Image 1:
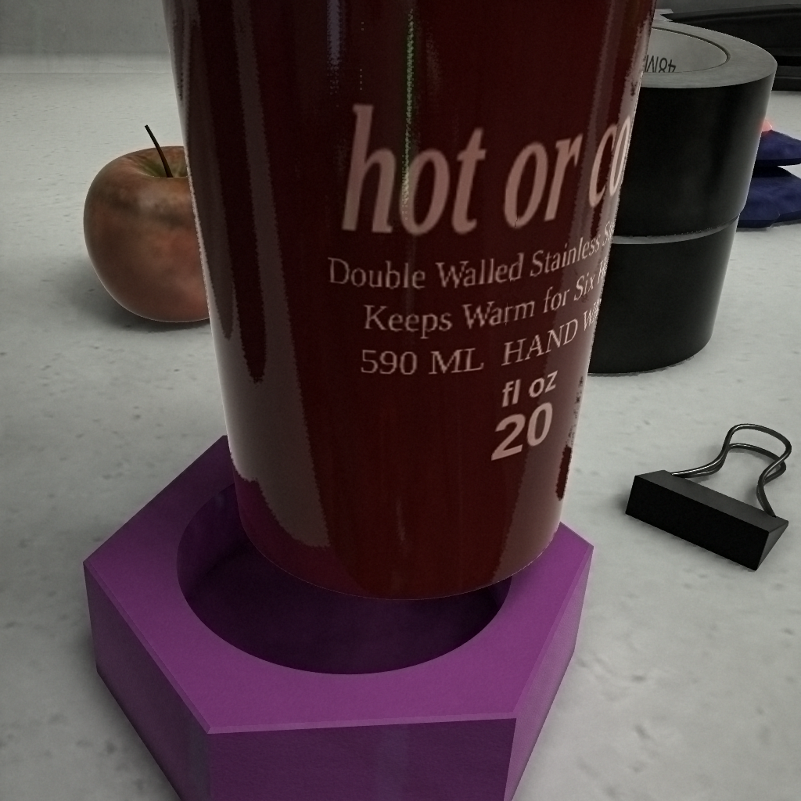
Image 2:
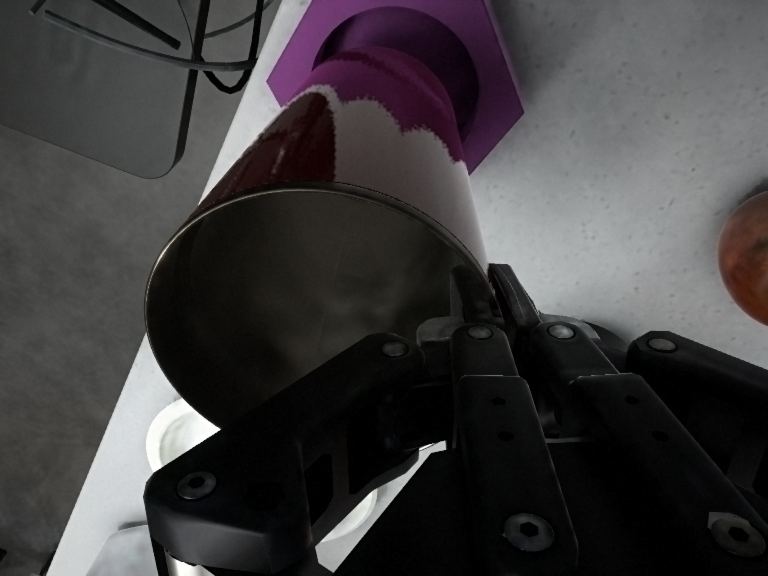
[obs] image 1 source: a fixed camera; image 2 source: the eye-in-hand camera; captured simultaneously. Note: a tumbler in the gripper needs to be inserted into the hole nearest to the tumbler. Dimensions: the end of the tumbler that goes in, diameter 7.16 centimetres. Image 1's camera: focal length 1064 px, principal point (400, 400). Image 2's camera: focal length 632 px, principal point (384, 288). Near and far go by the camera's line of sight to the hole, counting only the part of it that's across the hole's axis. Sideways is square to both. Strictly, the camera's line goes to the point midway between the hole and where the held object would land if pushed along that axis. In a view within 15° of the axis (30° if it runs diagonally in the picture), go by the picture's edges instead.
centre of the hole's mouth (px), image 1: (346, 551)
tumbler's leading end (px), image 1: (400, 501)
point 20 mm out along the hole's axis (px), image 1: (348, 477)
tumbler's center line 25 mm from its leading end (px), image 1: (401, 399)
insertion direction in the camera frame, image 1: [-0.05, 0.86, 0.51]
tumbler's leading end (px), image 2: (374, 129)
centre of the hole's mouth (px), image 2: (393, 97)
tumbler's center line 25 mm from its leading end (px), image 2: (368, 153)
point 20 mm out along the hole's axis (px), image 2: (386, 113)
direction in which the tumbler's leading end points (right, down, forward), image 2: [0.08, -0.58, 0.81]
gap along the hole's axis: 14 mm
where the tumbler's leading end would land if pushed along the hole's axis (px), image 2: (378, 117)
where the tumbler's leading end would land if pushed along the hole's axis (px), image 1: (396, 550)
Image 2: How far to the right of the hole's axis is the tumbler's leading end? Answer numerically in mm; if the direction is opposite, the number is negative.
-3
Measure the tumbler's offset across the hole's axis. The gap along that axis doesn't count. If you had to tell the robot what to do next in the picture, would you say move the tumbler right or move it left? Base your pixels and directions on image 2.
I'd say move it right.
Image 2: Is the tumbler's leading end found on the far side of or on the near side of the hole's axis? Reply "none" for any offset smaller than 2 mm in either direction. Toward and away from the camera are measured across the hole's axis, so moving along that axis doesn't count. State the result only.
far side
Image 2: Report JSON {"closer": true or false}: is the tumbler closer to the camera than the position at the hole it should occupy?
{"closer": false}
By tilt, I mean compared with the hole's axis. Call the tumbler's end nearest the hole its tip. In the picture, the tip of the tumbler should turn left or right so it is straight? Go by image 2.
right
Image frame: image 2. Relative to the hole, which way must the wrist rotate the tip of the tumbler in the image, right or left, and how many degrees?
Right, 3.4 degrees
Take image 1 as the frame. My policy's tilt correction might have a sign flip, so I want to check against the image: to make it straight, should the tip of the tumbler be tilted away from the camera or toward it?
The tip should be tilted away from the camera.
